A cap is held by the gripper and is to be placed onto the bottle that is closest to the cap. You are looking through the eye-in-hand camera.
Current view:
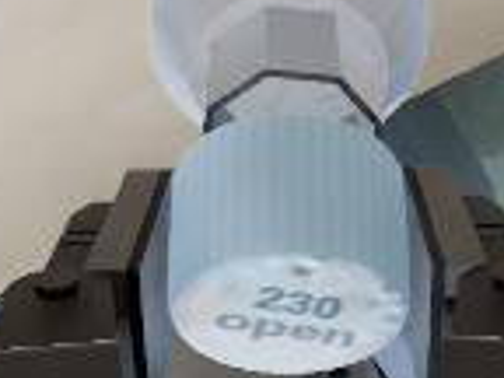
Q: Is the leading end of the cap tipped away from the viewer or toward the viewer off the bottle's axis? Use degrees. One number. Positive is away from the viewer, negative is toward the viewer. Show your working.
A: Leading end at (288, 187)
20 mm back along its center line: (288, 304)
If it were straight, that would be at (290, 282)
The difference has a component of 24.7 px away from the viewer
At about 5.35 px/mm, that's 24.7 / 5.35 = 4.6 mm
Its back end leans asin(4.6 / 20) = 13° that way, so its leading end points toward the viewer
Final answer: -13
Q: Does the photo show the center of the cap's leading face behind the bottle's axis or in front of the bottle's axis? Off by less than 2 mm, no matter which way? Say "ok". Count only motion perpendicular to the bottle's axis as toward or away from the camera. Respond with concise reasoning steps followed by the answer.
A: Leading end at (288, 187), bottle at (291, 147)
Gap along the axis ≈ 6.5 mm
Pushed straight on, it lands at (288, 160)
Its miss has a component of 13.2 px away from the viewer
Scale that way ≈ 5.33 px/mm
Offset = 13.2 / 5.33 = 2.5 mm
Final answer: behind
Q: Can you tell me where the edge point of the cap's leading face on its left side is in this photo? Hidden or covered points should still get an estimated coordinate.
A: (172, 188)
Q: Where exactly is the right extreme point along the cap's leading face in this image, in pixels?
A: (404, 186)
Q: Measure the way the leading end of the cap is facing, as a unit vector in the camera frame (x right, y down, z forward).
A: [0.00, -0.75, 0.67]
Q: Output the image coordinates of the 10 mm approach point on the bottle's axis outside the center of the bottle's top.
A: (292, 189)
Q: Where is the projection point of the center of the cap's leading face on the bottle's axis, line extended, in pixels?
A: (292, 174)
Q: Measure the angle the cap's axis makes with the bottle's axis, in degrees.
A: 13°
